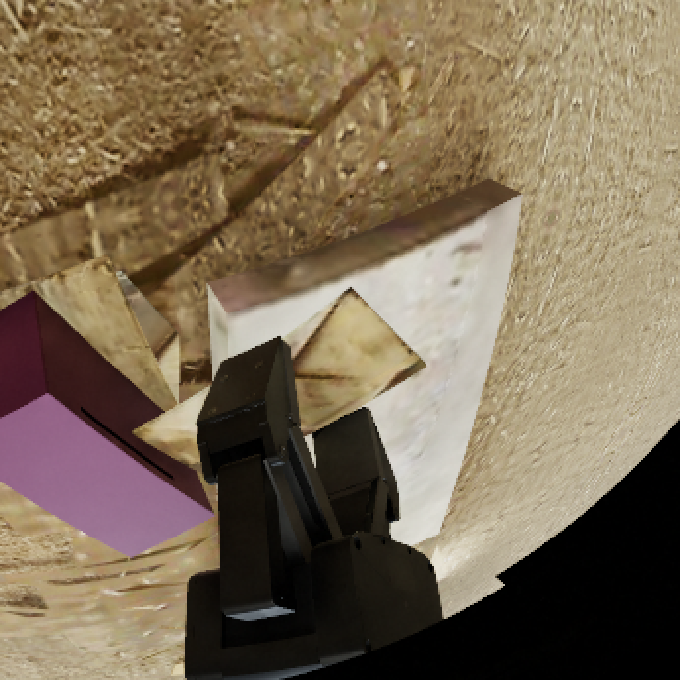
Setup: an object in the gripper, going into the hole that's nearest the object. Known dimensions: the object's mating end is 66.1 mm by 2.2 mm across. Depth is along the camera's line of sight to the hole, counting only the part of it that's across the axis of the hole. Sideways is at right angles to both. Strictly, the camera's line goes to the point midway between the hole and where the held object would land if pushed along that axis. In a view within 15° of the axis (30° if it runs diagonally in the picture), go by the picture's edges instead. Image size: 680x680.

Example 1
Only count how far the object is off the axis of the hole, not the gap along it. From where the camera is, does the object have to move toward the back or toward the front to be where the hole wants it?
front

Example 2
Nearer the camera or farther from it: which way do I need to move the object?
Nearer the camera.

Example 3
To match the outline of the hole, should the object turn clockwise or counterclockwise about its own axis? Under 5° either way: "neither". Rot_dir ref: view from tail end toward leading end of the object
neither

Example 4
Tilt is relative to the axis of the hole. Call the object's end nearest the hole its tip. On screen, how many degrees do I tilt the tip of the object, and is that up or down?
5°, down

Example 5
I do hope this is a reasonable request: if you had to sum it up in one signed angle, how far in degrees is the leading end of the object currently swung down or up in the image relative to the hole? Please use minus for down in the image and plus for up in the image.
+5°

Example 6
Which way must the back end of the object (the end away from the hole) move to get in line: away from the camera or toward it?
Away from the camera

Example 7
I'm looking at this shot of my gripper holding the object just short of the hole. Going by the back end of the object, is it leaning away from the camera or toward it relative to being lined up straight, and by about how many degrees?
Toward the camera, 11°

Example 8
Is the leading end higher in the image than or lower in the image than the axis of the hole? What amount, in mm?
lower, 13.4 mm

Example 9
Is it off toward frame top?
No
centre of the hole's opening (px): (130, 447)
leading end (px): (174, 457)
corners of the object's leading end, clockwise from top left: (131, 430), (210, 475), (211, 479), (131, 434)
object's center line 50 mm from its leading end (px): (273, 407)
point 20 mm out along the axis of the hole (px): (172, 423)
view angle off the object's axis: 64°
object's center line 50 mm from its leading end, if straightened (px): (270, 396)
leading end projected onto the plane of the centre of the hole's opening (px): (166, 461)
